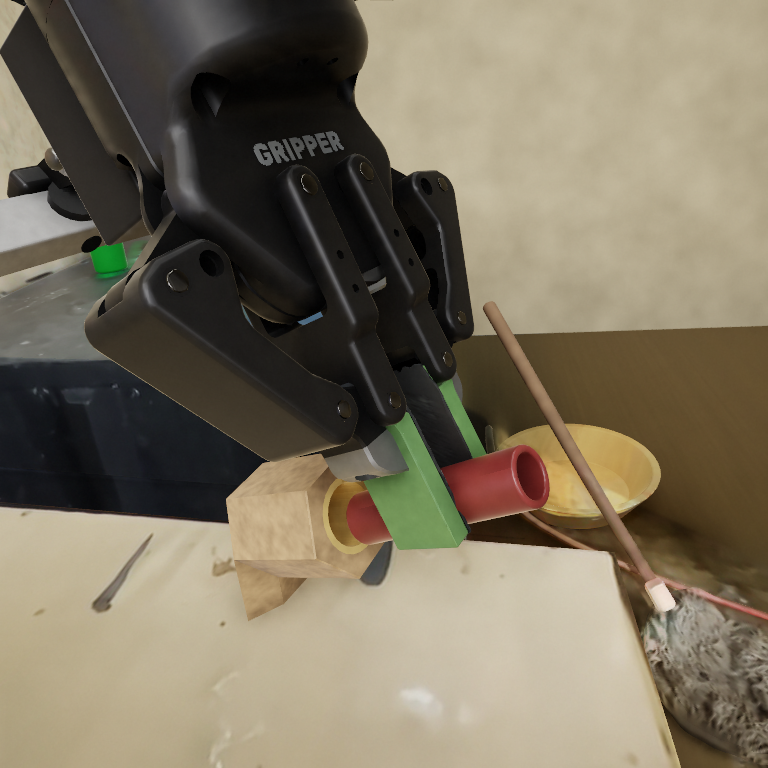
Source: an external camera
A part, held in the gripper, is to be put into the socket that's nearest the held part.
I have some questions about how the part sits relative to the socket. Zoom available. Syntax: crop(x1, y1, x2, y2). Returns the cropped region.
crop(290, 370, 540, 620)
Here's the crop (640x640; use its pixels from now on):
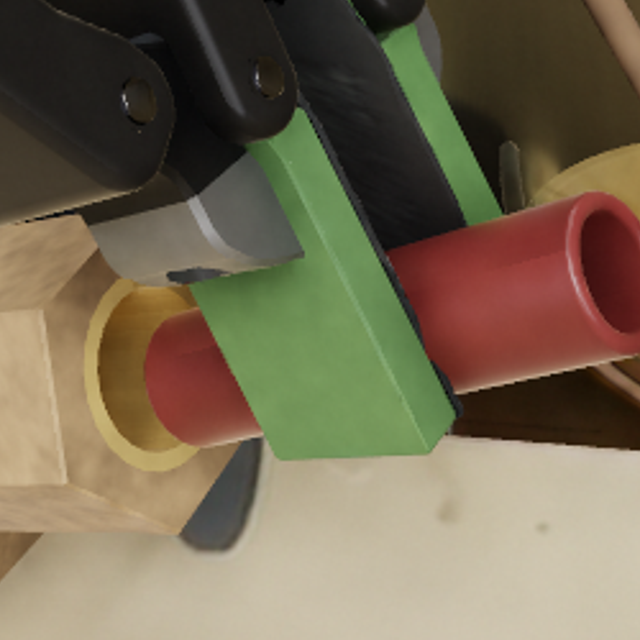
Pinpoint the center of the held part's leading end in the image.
x=191, y=379
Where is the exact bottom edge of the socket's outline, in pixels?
x=161, y=452
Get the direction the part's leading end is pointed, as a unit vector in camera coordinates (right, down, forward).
[-0.69, 0.31, 0.65]
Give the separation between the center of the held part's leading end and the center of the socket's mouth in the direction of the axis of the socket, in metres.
0.0057 m
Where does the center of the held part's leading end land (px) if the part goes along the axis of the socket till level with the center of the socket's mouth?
x=160, y=381
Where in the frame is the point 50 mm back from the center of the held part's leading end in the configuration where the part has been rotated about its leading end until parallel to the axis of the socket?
x=523, y=358
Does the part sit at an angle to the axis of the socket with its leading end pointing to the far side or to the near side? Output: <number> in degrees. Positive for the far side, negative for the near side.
4
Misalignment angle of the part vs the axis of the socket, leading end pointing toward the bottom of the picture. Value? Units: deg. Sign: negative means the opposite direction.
7
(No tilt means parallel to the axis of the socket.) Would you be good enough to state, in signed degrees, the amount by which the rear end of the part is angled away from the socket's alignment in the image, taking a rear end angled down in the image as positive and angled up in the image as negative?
-7°
